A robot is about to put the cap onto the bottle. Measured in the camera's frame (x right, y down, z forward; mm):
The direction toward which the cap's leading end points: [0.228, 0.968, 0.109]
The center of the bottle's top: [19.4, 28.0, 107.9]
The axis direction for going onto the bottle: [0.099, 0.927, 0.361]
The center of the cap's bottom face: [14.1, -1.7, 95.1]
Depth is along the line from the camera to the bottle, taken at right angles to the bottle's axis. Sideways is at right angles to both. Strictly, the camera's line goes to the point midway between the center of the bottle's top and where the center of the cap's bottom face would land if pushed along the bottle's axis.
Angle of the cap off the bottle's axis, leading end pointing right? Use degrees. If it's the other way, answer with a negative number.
9
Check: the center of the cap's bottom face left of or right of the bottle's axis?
left
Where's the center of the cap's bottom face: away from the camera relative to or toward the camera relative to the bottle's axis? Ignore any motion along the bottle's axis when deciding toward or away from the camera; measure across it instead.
toward
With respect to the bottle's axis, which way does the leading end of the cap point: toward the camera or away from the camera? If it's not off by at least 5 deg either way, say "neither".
toward
